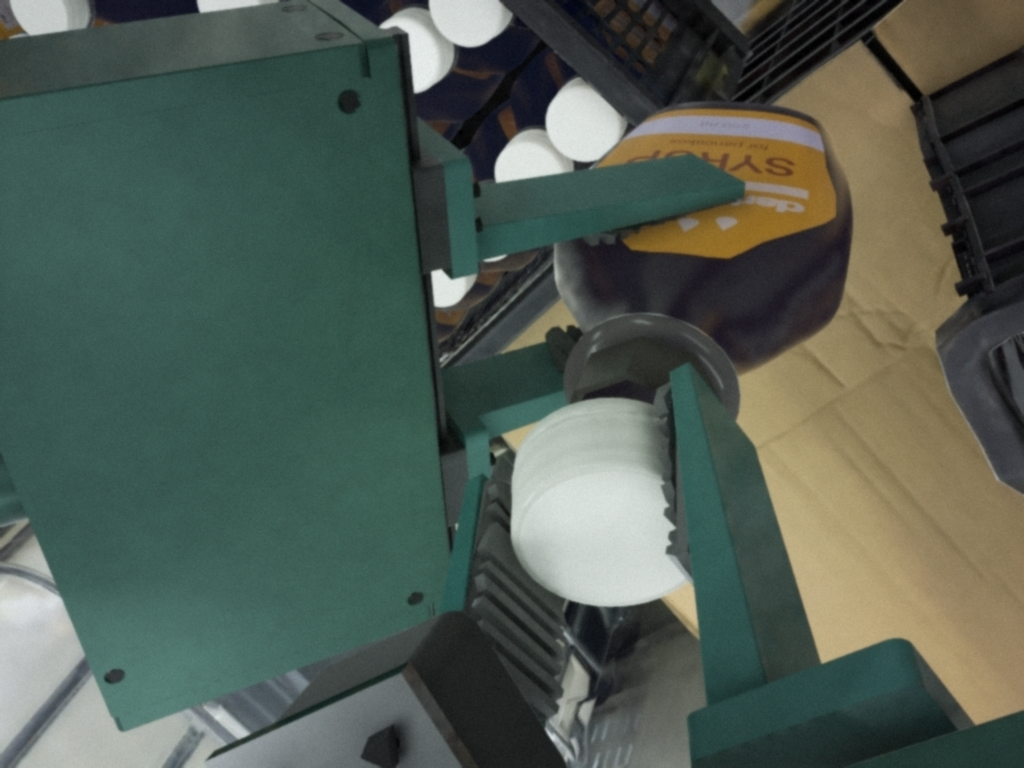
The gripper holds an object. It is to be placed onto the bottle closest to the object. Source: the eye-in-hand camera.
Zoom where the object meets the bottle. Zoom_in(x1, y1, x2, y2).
zoom_in(450, 240, 820, 610)
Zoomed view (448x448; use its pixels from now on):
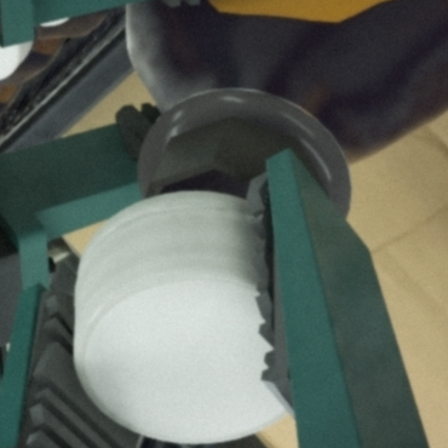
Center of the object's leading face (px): (192, 280)
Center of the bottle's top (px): (222, 241)
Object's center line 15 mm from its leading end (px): (195, 346)
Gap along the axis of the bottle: 12.2 mm
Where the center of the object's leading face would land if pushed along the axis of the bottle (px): (209, 236)
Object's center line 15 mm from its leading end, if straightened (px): (169, 341)
